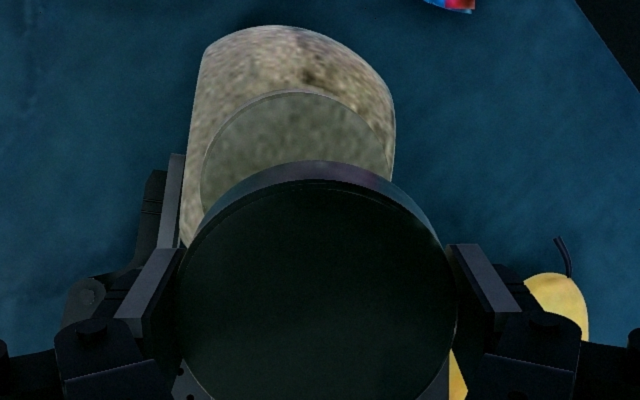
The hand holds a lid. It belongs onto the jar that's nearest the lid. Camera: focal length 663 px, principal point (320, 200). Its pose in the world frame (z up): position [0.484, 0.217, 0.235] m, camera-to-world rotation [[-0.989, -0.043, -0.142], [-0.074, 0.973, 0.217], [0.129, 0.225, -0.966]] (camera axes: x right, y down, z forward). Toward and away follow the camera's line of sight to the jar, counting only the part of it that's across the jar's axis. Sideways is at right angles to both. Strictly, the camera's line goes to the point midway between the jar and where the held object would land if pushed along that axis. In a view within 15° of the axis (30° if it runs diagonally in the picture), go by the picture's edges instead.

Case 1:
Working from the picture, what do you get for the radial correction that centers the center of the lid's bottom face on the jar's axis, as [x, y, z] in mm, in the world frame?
[1.8, -14.5, 0.0]
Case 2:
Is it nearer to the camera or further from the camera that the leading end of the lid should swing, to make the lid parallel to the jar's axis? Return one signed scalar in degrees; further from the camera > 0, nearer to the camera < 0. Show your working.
Leading end at (315, 283)
10 mm back along its center line: (315, 302)
If it were straight, that would be at (320, 298)
The difference has a component of 1.8 px further from the camera
At about 4.21 px/mm, that's 1.8 / 4.21 = 0.4 mm
Its tail end leans asin(0.4 / 10) = 2° that way, so its leading end points nearer to the camera
=> 2
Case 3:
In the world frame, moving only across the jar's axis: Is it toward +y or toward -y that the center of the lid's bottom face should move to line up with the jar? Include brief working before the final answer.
Move to the right ≈ 4.4 mm, along [-0.91, -0.42, 0.00]
Move further from the camera ≈ -13.9 mm, along [-0.42, 0.91, 0.00]
y: 4.4 × -0.42 + -13.9 × 0.91 = -14.5 mm
=> -y
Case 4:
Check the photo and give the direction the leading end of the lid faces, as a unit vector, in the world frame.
[-0.12, -0.10, -0.99]
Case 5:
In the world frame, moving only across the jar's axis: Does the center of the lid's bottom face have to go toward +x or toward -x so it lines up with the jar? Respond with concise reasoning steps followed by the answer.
Move to the right ≈ 4.4 mm, along [-0.91, -0.42, 0.00]
Move further from the camera ≈ -13.9 mm, along [-0.42, 0.91, 0.00]
x: 4.4 × -0.91 + -13.9 × -0.42 = 1.8 mm
=> +x
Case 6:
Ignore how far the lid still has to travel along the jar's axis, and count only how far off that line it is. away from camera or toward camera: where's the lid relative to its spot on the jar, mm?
away from camera, 13.9 mm
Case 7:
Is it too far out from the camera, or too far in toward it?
Too far out from the camera, 13.9 mm.
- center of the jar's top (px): (296, 189)
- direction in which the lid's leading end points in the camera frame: [-0.01, -0.31, 0.95]
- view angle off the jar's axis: 13 deg
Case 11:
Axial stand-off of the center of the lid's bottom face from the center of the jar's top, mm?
Hard to tell from nearly end-on: about 26 to 46 mm. A side view would settle it.
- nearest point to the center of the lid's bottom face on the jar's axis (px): (312, 223)
